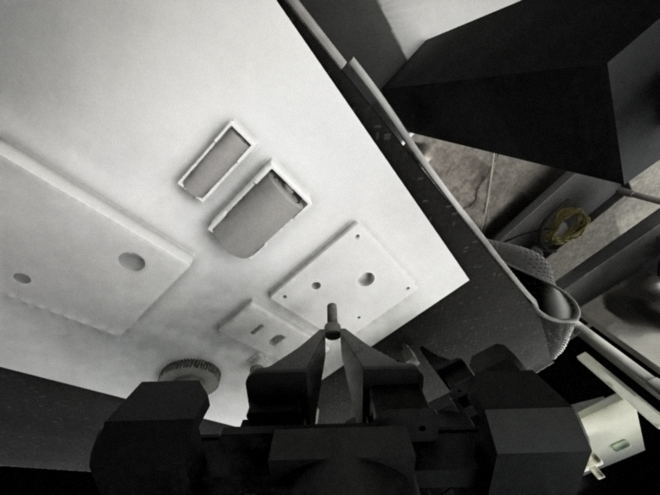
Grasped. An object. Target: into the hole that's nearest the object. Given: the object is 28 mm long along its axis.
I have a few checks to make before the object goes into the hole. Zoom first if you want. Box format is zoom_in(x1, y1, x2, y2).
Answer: zoom_in(270, 270, 370, 370)
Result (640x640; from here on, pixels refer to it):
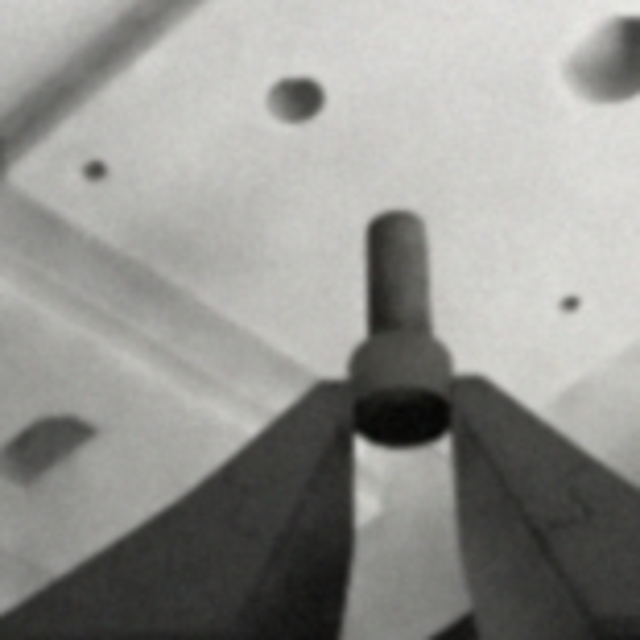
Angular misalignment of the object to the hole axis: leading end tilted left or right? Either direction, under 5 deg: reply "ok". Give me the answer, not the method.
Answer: right
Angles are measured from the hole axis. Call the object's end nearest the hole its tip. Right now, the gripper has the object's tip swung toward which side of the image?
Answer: Right
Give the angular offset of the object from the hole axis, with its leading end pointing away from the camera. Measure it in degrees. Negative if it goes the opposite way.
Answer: -3
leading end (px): (396, 230)
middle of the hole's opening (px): (294, 101)
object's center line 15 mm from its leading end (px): (399, 324)
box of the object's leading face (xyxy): [365, 209, 426, 250]
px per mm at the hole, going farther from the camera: 5.1
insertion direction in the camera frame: [-0.17, -0.52, 0.84]
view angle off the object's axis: 49 deg
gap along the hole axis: 0.0311 m
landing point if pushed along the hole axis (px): (358, 80)
